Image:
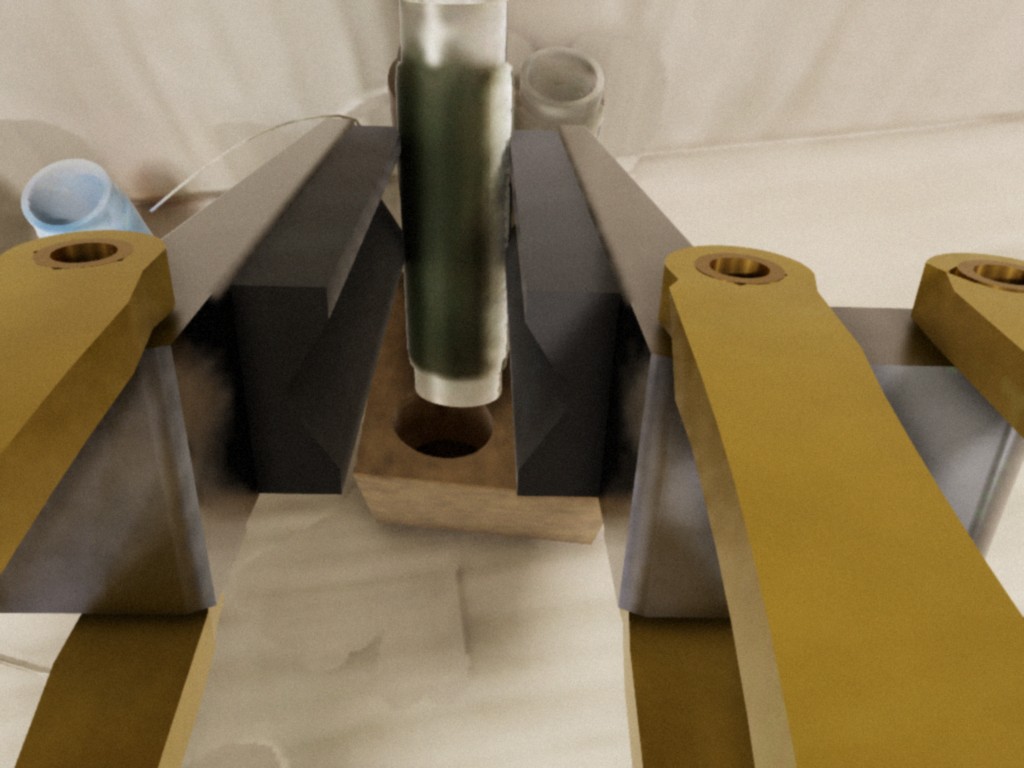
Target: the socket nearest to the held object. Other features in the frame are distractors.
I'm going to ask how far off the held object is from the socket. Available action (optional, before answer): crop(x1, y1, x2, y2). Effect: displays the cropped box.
crop(200, 20, 720, 540)
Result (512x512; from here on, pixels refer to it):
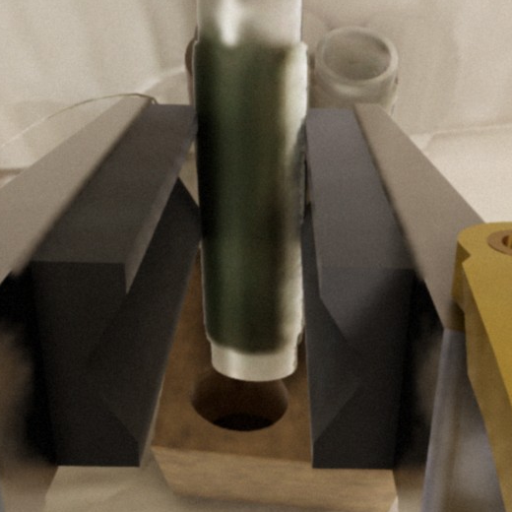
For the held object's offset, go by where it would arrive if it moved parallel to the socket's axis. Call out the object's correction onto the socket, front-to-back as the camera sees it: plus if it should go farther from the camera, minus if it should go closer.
-4.0 mm
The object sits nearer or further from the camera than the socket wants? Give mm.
Further, 4.0 mm.
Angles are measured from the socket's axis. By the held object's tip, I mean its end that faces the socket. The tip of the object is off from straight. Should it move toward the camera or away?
away
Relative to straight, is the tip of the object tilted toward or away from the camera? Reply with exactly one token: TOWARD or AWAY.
TOWARD
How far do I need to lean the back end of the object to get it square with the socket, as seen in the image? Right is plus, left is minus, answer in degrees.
-4°
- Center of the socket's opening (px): (238, 395)
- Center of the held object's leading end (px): (254, 364)
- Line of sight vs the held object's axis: 59 degrees
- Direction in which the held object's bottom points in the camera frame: [-0.02, 0.86, 0.51]
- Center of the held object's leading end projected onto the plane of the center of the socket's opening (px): (255, 373)
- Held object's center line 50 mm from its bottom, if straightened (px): (243, 203)
